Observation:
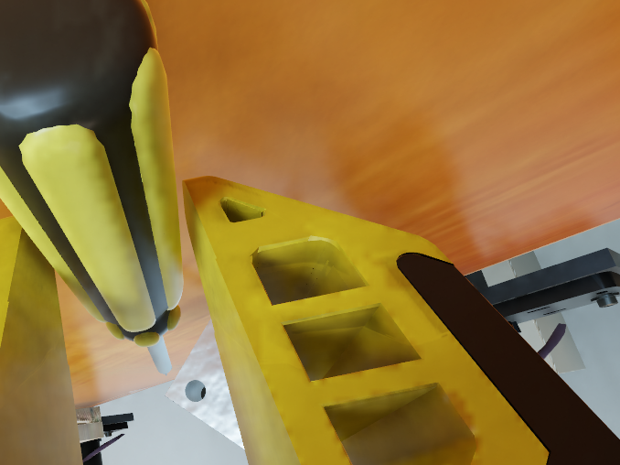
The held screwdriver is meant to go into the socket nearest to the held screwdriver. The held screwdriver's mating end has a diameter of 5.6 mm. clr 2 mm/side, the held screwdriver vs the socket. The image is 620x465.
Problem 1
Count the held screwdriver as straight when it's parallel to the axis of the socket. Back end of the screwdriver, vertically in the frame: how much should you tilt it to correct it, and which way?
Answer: 5°, down

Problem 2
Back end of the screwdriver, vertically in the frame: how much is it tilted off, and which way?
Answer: 5°, up

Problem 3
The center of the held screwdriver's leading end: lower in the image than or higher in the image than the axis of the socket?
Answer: higher
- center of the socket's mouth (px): x=195, y=390
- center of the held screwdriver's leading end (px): x=166, y=372
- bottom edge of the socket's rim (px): x=195, y=402
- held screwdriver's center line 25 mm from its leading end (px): x=161, y=359
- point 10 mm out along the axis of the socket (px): x=189, y=389

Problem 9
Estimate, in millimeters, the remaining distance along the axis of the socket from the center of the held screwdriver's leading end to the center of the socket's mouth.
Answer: Can't tell exactly when looking along the axis: roughly 20 to 43 mm. A look from the side would help.
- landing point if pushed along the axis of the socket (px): x=185, y=378
